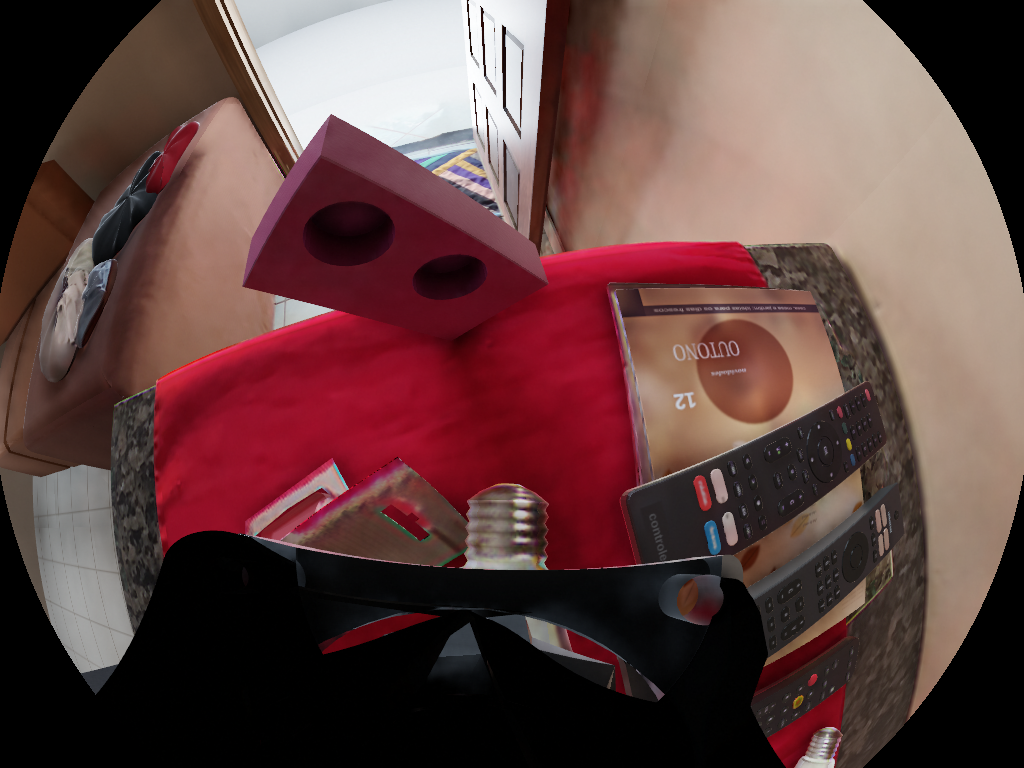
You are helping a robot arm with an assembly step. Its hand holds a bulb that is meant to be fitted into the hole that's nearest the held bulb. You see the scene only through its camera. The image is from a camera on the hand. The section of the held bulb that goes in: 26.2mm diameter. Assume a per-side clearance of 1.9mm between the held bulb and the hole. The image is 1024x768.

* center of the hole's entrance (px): (450, 278)
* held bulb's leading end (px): (508, 485)
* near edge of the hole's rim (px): (445, 255)
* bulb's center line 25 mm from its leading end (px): (505, 561)
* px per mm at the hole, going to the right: 2.5
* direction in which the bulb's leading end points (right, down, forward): [0.03, -0.92, 0.39]
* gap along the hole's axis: 80.8 mm
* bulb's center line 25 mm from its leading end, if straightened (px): (526, 558)

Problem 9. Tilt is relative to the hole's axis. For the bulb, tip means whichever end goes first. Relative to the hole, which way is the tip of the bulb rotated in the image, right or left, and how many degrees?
Right, 15 degrees

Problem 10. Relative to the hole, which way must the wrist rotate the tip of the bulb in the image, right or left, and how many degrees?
Left, 15 degrees

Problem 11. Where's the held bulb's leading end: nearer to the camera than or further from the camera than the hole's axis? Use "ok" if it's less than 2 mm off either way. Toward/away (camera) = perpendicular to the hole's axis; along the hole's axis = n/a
ok

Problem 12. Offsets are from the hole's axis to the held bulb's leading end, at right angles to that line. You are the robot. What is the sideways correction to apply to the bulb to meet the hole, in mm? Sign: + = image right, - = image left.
-4.9 mm

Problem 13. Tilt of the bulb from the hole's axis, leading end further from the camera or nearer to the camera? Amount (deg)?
further, 6°

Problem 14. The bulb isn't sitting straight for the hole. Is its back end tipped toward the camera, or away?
Toward
